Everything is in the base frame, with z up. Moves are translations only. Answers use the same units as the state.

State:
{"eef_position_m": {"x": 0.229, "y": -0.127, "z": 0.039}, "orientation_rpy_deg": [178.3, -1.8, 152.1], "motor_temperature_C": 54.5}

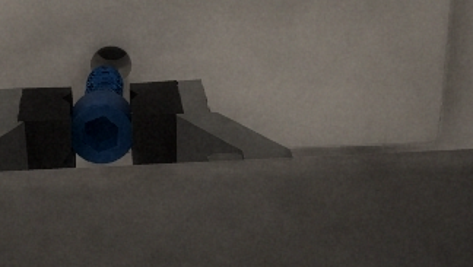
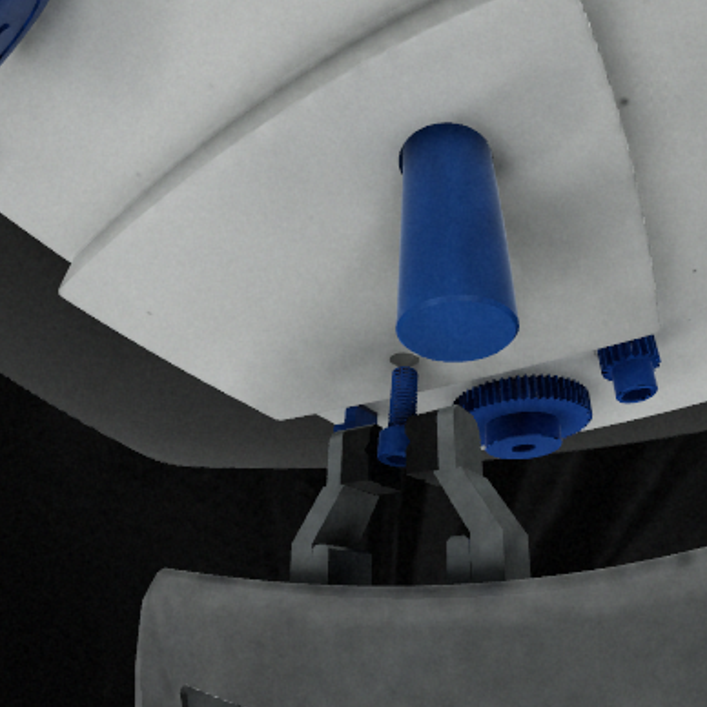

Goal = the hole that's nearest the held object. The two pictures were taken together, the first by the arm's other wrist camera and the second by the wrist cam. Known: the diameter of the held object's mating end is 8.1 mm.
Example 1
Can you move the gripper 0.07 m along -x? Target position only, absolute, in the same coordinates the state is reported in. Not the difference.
{"x": 0.159, "y": -0.127, "z": 0.039}
